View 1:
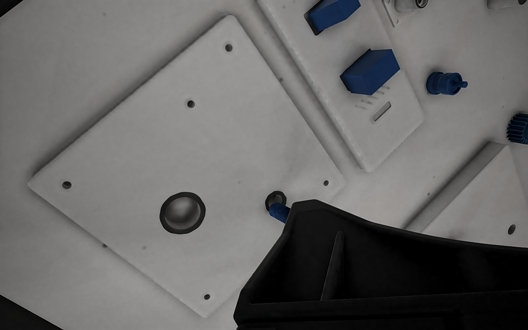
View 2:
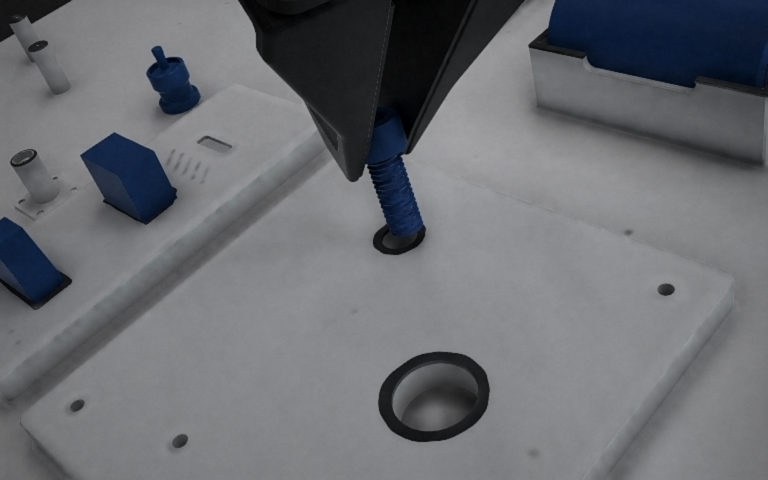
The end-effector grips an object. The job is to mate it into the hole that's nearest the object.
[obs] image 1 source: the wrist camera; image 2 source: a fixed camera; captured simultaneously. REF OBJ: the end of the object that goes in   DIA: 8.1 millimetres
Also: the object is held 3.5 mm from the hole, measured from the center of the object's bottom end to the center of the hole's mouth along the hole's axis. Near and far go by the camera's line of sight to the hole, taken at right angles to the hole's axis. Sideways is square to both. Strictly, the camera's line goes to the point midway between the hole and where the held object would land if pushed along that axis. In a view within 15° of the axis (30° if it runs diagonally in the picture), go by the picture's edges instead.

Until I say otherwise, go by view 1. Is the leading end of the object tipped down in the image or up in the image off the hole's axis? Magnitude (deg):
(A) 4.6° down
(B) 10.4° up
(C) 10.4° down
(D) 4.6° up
C

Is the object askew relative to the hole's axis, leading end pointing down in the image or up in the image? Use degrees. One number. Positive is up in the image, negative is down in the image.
-10.4

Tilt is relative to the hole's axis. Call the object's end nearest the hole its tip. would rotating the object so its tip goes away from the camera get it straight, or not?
yes
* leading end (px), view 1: (274, 209)
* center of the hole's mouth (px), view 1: (275, 202)
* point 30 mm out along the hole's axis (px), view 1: (303, 226)
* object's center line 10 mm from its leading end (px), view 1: (286, 215)
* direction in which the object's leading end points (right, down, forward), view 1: [-0.57, -0.19, 0.80]
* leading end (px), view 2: (406, 228)
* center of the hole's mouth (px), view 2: (399, 236)
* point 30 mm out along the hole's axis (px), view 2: (368, 133)
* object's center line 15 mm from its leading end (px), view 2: (387, 172)
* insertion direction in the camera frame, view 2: [0.24, 0.73, 0.64]
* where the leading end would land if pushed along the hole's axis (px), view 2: (410, 239)
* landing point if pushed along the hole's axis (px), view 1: (272, 206)
